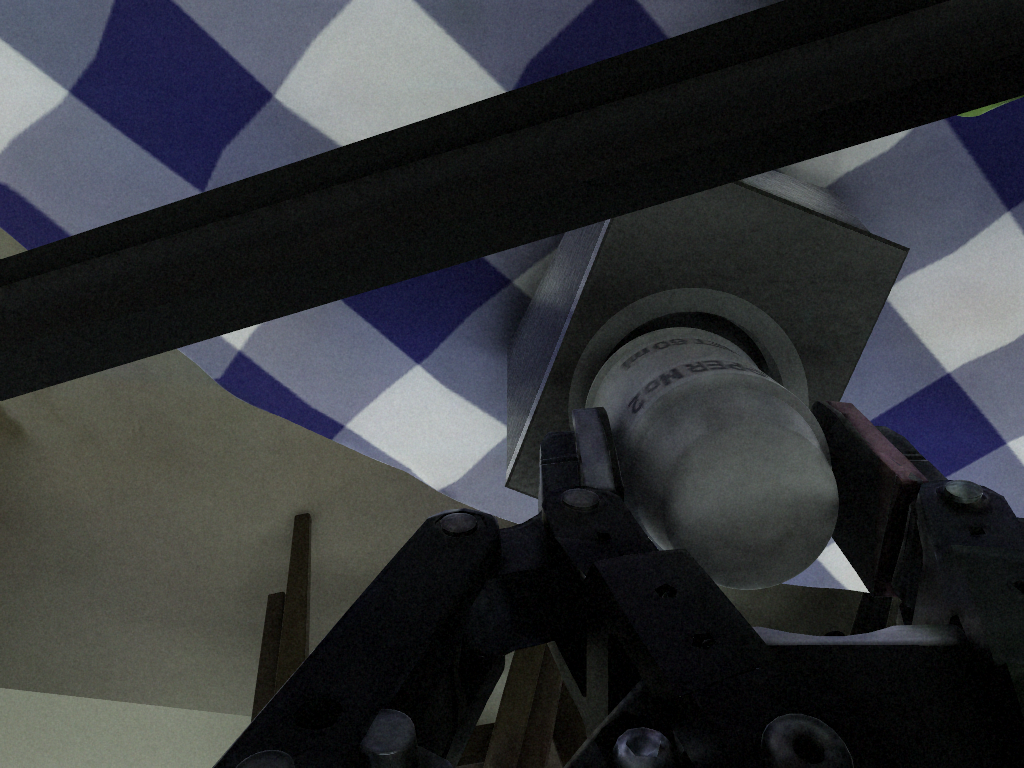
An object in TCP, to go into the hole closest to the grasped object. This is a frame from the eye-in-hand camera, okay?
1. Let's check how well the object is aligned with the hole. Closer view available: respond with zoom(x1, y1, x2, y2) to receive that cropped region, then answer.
zoom(520, 250, 940, 670)
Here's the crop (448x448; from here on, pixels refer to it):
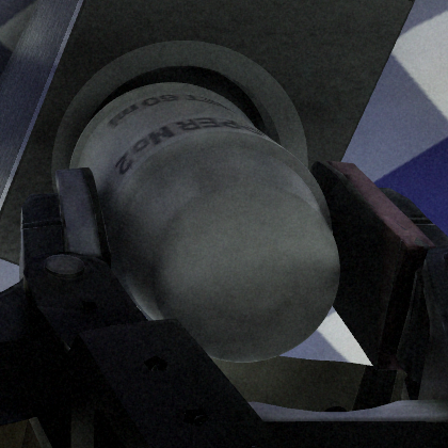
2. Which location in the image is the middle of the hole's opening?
(179, 168)
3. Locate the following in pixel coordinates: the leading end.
(167, 181)
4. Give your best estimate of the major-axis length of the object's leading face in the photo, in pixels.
201 px
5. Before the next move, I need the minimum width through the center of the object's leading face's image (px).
192 px
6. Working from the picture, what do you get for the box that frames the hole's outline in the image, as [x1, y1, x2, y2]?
[76, 66, 281, 266]
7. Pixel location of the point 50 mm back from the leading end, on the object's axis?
(218, 241)
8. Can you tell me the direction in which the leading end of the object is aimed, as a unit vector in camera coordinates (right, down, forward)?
[0.02, -0.17, 0.99]
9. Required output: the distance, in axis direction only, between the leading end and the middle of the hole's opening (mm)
1 mm
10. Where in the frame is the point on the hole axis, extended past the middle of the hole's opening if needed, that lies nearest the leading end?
(180, 169)
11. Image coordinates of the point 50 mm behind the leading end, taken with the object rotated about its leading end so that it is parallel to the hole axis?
(217, 240)
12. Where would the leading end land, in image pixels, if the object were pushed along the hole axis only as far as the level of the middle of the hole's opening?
(166, 180)
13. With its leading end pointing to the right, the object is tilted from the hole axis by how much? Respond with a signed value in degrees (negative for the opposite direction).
0
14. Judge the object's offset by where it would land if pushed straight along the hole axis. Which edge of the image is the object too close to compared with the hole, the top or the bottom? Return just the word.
bottom
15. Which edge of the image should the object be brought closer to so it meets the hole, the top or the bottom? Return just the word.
top
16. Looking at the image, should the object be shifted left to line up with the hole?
No
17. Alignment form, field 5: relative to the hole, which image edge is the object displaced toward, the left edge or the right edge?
Left edge
